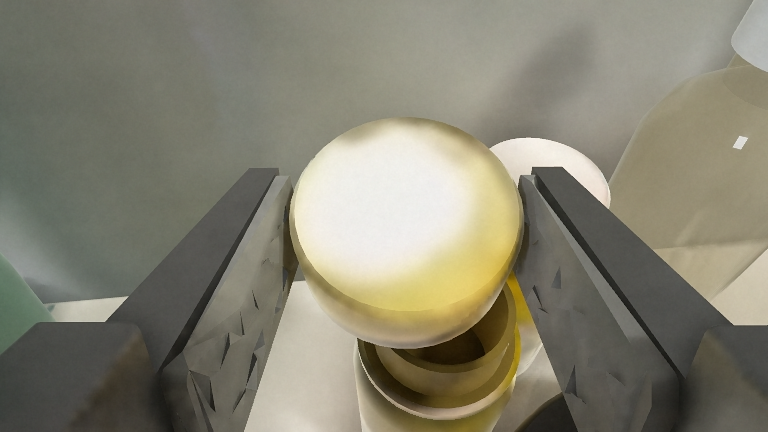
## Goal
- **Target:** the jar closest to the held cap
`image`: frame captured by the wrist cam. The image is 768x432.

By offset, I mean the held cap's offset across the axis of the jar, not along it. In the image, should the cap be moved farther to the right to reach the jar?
Yes

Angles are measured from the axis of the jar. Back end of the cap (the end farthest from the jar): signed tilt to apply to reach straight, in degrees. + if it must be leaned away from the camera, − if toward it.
12°

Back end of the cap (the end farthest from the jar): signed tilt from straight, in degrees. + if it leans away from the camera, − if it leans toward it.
-12°

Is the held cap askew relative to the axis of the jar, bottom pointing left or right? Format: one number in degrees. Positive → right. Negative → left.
-1

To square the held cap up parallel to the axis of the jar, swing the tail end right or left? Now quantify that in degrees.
left, 1°
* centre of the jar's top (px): (443, 303)
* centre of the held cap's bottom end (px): (403, 249)
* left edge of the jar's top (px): (372, 293)
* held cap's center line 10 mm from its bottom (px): (405, 218)
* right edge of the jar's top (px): (517, 313)
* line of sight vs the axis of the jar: 31°
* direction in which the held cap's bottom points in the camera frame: [0.02, 0.49, 0.87]
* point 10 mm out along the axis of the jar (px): (449, 271)

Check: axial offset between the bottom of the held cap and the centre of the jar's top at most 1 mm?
no
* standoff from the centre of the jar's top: 15.3 mm
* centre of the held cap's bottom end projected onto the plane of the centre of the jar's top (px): (401, 299)
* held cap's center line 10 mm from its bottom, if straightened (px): (406, 206)
